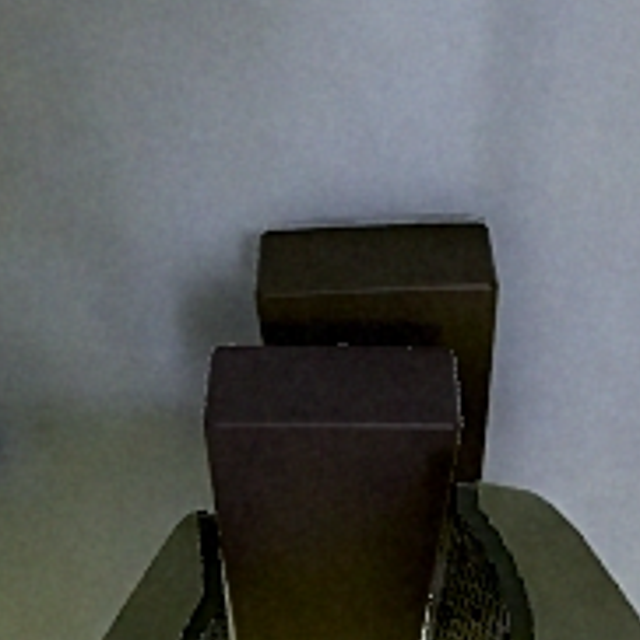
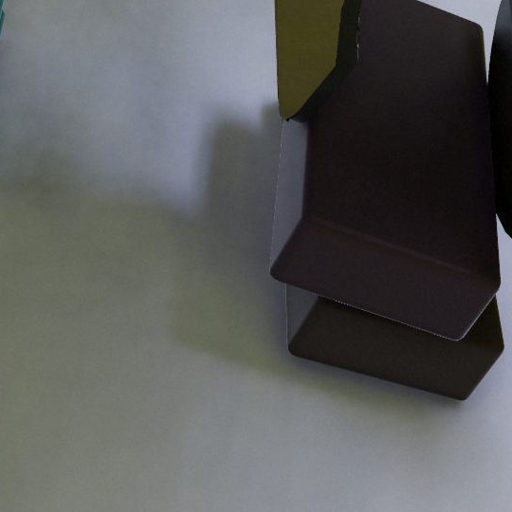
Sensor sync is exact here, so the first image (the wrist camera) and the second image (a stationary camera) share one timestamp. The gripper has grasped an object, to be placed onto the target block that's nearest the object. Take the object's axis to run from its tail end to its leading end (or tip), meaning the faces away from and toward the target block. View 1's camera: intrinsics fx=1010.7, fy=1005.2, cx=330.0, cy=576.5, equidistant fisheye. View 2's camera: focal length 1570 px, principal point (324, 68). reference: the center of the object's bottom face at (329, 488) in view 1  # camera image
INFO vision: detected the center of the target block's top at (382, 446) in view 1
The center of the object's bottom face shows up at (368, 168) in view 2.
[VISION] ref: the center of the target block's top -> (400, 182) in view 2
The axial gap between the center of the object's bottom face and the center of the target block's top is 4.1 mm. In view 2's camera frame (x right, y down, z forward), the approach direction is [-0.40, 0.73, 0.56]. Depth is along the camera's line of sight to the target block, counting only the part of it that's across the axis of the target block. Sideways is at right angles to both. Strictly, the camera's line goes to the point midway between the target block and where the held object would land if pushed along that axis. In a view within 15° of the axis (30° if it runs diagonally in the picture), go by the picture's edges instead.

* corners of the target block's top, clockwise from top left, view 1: (249, 291), (503, 281), (477, 559), (295, 565)
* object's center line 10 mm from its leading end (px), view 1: (329, 547)
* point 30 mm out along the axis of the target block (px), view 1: (389, 632)
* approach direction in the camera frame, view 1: [0.00, -0.85, 0.53]
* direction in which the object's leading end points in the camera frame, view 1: [0.00, -0.86, 0.51]
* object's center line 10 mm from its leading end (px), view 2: (397, 122)
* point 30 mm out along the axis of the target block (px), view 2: (489, 40)
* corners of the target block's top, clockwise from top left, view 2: (306, 36), (465, 88), (510, 353), (319, 300)
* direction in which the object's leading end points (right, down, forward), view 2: [-0.40, 0.71, 0.58]
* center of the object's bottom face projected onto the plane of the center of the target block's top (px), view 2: (357, 187)
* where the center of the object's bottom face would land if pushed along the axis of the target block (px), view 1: (329, 466)
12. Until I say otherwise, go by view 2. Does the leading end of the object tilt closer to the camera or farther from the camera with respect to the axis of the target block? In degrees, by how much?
1° farther
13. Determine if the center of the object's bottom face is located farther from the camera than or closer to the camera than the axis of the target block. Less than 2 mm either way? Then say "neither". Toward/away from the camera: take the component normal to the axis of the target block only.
closer
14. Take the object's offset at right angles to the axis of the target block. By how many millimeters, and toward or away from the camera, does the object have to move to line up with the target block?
6.9 mm away from the camera.
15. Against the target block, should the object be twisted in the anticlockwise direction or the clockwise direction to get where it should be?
anticlockwise
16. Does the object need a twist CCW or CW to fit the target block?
It needs a 4° twist CCW.
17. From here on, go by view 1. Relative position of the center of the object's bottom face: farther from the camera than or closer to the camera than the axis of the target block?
farther
